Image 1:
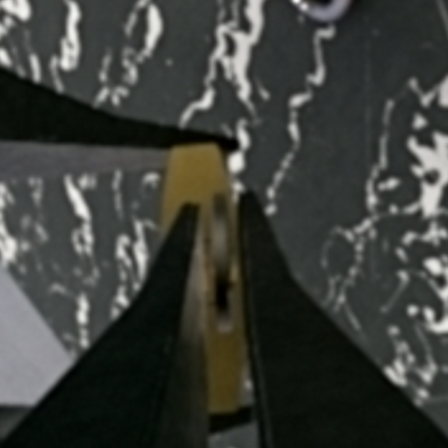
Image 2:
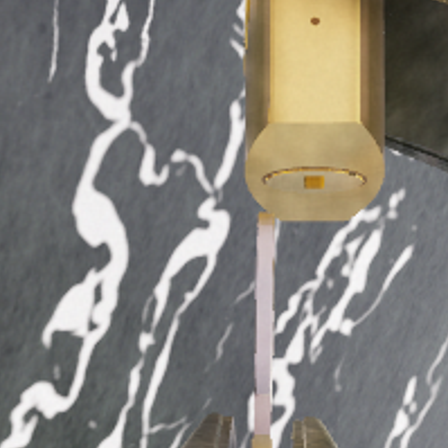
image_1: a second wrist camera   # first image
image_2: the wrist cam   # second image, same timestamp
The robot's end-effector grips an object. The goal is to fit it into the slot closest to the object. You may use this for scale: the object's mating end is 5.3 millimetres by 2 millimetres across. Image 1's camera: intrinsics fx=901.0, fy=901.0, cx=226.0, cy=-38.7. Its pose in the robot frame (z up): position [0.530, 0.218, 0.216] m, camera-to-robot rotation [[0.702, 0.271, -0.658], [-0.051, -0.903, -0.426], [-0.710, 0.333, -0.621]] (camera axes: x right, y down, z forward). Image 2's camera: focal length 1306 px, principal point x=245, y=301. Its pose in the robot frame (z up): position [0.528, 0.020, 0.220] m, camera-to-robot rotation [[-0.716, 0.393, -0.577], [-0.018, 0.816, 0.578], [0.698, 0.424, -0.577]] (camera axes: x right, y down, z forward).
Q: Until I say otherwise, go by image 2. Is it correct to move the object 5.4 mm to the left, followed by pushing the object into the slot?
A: Not yet. That move goes the wrong way. Move the object 5.4 mm to the right. Then guide it straight in.
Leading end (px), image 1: x=230, y=269
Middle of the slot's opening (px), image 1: x=202, y=272
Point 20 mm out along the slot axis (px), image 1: x=193, y=266
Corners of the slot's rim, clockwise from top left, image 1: x=195, y=255, x=207, y=254, x=210, y=289, x=197, y=290
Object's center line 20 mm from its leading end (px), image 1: x=226, y=265
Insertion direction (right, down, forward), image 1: [0.05, 0.37, 0.93]
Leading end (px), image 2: x=266, y=213
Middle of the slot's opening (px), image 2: x=314, y=182
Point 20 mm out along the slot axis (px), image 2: x=313, y=358
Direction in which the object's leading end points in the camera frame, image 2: [0.02, -0.99, 0.15]
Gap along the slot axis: 3.6 mm
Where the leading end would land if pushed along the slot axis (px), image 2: x=266, y=182
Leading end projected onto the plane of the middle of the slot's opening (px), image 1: x=231, y=270
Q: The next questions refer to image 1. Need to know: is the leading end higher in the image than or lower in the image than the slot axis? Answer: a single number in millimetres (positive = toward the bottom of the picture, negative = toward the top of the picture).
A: -0.4
